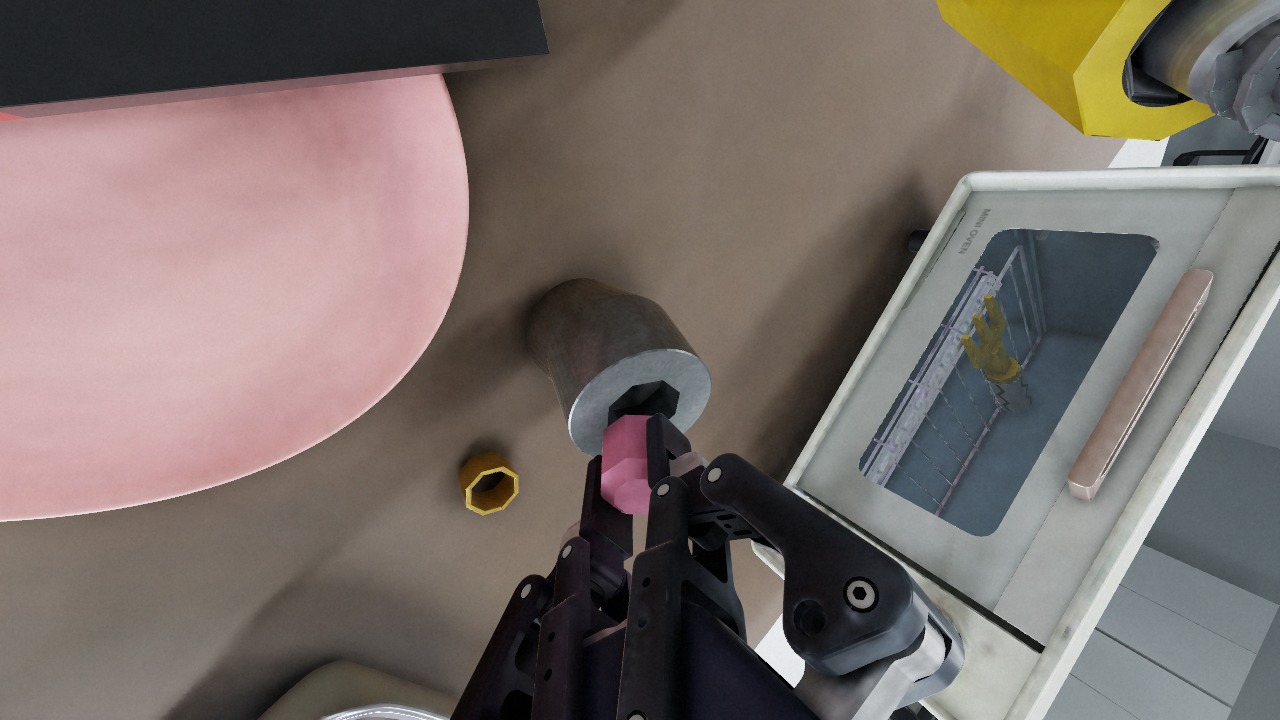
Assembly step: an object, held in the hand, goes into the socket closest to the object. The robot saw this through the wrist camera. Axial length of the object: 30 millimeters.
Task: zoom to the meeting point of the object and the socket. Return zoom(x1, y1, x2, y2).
zoom(530, 330, 740, 540)
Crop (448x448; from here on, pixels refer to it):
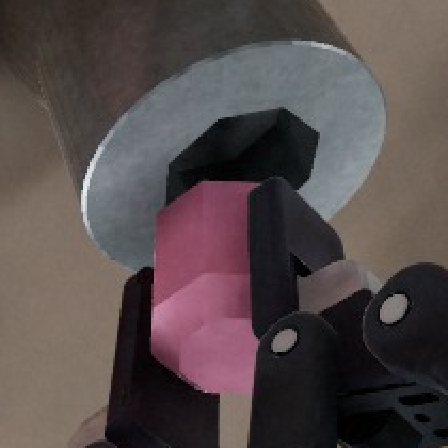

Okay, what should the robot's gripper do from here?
Tilt the object's back end 14° right and 16° farther from the camera, pivoting on its leading end. Move the object 9 mm right and 7 mm closer to the camera. Then guide it straight in.

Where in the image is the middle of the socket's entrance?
[242, 172]

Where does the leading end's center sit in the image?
[226, 237]

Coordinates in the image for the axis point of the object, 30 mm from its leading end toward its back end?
[233, 357]

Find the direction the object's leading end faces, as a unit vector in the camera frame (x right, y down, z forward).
[-0.05, -0.51, 0.86]

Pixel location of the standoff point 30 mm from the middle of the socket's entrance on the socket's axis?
[305, 292]

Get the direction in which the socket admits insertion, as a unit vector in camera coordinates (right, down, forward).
[-0.36, -0.62, 0.70]

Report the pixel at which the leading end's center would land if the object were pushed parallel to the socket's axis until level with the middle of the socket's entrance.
[214, 210]

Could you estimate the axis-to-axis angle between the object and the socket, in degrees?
21°
